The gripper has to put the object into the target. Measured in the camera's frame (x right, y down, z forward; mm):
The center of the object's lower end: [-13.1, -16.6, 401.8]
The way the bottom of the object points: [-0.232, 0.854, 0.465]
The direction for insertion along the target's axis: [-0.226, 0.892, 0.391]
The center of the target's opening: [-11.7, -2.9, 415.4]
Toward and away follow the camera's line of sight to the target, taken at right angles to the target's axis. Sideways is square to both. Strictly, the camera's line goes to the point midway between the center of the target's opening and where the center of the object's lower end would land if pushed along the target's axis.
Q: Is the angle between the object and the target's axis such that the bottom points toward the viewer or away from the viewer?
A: away
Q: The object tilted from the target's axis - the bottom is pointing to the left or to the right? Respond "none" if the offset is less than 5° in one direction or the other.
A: none
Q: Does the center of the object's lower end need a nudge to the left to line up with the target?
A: no
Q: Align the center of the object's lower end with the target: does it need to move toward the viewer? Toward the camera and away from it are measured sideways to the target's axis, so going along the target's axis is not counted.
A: no
